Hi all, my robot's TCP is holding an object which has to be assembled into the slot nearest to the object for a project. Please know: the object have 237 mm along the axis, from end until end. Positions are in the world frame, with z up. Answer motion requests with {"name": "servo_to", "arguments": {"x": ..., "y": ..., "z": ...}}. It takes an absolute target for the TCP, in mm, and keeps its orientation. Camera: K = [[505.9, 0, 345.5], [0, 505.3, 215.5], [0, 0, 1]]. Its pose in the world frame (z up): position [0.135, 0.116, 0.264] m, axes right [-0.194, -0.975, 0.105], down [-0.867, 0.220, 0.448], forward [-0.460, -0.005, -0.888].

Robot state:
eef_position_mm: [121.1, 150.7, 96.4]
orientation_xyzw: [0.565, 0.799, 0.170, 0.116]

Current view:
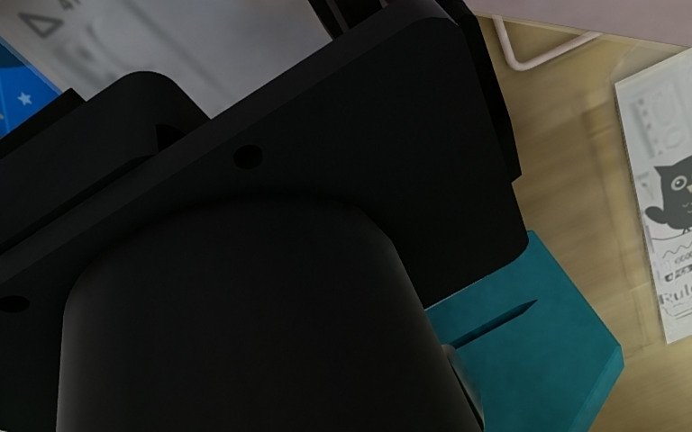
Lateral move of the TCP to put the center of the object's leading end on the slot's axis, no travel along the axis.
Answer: {"name": "servo_to", "arguments": {"x": 117.8, "y": 135.5, "z": 117.8}}
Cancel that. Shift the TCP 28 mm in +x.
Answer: {"name": "servo_to", "arguments": {"x": 149.1, "y": 150.7, "z": 96.4}}
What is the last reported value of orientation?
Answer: [0.565, 0.799, 0.170, 0.116]
